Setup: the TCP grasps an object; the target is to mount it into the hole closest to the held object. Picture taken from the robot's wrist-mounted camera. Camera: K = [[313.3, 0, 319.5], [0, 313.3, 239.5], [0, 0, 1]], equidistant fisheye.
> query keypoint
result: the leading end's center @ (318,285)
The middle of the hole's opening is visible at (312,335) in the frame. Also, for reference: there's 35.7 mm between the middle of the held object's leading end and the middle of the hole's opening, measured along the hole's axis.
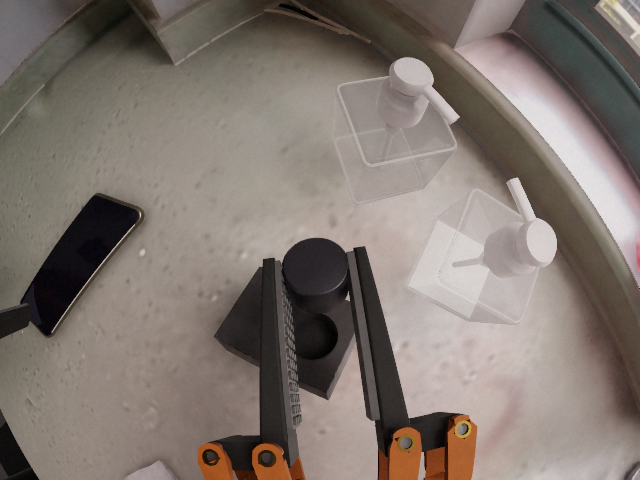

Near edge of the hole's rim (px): (316,359)
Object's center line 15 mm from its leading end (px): (316,269)
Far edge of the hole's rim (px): (307,312)
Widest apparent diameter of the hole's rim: 52 px
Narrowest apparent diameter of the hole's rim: 47 px
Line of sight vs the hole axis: 21 deg
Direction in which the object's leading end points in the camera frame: [0.06, 0.56, 0.83]
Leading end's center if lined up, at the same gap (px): (304,304)
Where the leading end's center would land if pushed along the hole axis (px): (323,319)
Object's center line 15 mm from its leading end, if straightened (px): (315,266)
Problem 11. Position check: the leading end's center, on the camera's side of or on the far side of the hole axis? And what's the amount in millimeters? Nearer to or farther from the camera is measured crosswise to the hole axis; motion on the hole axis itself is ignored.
Far side, 7.7 mm
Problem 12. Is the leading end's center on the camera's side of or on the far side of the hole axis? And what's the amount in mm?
Far side, 7.7 mm
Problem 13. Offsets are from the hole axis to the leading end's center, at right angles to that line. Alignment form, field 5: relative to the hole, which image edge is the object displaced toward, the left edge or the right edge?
Right edge
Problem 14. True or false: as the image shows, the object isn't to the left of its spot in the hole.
True
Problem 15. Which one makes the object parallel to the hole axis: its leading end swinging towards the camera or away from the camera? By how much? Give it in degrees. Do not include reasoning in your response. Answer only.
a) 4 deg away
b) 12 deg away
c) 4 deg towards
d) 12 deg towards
c
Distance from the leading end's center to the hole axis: 10.8 mm
